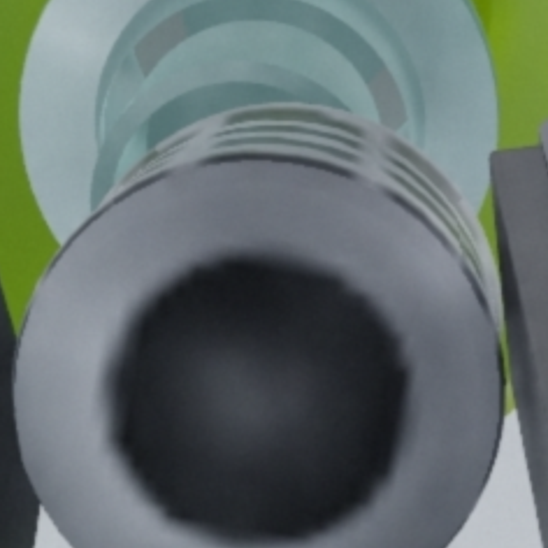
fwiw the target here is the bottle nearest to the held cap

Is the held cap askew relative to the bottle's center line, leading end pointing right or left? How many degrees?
right, 2 deg
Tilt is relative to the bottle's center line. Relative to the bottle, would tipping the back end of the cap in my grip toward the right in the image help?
Yes
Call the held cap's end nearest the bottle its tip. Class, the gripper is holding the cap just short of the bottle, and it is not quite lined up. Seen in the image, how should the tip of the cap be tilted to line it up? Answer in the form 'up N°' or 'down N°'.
up 6°
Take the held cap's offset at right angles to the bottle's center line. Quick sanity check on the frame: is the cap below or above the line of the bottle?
Below
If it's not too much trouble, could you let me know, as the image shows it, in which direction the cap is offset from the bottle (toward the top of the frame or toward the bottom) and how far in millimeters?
Toward the bottom of the frame, 5 mm
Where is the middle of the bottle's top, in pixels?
[240, 207]
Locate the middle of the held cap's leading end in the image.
[288, 314]
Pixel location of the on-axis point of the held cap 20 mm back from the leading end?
[264, 387]
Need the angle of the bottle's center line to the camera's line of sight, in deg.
14 deg
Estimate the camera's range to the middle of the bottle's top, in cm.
11.8 cm
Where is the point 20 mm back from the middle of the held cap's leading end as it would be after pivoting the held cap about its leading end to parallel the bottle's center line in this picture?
[278, 425]
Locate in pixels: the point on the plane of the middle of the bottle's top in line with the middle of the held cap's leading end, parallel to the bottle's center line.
[291, 282]
